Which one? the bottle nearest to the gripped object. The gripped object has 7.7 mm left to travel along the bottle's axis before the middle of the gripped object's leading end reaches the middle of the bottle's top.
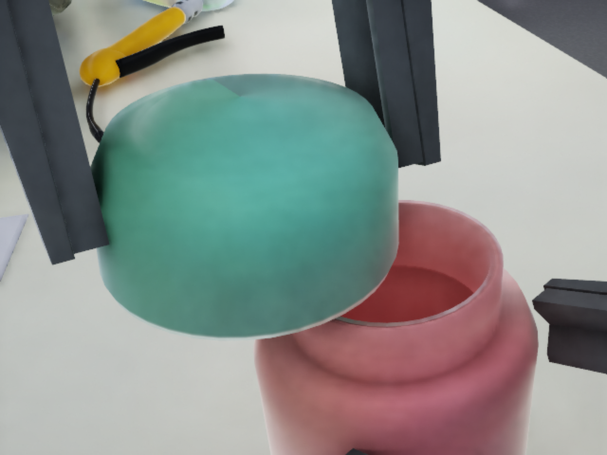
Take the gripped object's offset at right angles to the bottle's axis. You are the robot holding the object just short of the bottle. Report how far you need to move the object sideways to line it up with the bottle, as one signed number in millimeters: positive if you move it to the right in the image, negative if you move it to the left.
+34.9 mm
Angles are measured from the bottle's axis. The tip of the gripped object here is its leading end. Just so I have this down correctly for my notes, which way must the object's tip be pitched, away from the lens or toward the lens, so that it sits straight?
Away
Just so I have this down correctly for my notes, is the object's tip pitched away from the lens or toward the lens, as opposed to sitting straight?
Toward
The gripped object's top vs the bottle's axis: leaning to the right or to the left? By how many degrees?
Right, 4 deg
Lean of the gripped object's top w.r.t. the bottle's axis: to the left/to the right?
Right
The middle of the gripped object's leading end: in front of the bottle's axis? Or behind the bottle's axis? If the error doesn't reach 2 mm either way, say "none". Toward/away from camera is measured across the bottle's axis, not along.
none
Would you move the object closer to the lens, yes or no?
No
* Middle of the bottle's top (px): (390, 258)
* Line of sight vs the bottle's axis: 53 deg
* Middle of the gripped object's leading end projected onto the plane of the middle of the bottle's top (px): (255, 273)
